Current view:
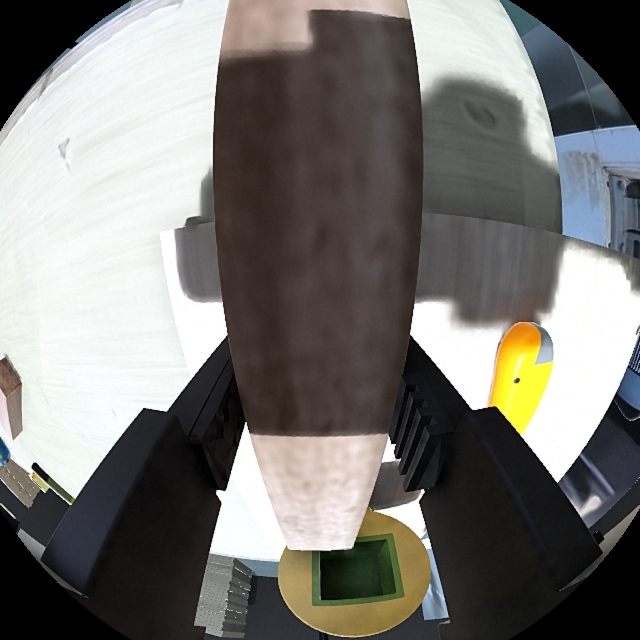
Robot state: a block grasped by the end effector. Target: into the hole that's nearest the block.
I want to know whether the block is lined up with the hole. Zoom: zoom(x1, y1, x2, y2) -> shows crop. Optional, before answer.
zoom(180, 340, 480, 640)
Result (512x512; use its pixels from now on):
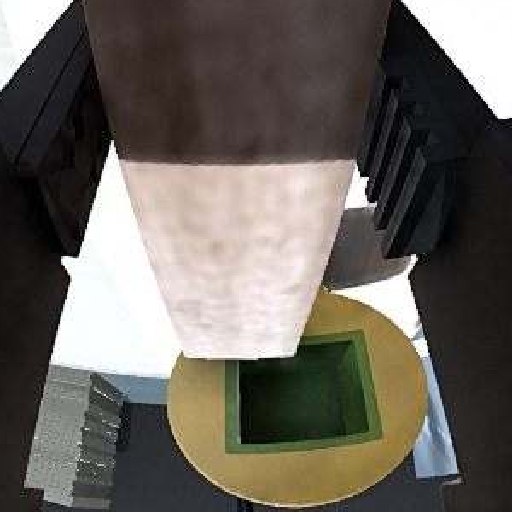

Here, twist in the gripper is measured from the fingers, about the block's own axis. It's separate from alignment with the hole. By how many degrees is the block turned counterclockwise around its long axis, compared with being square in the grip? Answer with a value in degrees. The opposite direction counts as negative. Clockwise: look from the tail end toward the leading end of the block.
0

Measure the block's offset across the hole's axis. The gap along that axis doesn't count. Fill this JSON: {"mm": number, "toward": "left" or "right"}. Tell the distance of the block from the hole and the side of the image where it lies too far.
{"mm": 21.0, "toward": "left"}

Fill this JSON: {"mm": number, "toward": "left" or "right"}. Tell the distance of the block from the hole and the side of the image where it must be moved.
{"mm": 21.0, "toward": "right"}

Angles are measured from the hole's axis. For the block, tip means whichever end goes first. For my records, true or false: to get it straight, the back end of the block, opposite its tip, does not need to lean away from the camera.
False

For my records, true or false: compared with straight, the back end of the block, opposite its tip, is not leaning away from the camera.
True

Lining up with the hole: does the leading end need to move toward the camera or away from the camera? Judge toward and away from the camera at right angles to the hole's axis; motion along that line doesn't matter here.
Toward

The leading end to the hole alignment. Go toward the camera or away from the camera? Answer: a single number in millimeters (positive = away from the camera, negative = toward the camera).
-20.7

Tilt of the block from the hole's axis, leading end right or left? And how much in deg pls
1° left

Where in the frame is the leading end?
(238, 318)

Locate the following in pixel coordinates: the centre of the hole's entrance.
(300, 392)

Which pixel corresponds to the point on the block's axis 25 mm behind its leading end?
(238, 287)

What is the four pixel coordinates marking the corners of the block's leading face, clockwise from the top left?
(189, 280), (287, 279), (294, 357), (184, 358)

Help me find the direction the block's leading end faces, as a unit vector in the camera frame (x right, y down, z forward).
[0.00, 0.92, 0.40]

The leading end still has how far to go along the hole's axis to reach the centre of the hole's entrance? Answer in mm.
Unclear when looking along the axis: about 0 to 12 mm. A look from the side would help.

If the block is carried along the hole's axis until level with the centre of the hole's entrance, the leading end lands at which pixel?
(239, 329)

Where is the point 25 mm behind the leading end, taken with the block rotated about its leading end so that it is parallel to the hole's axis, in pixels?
(237, 285)

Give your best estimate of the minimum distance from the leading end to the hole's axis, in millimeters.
29.5
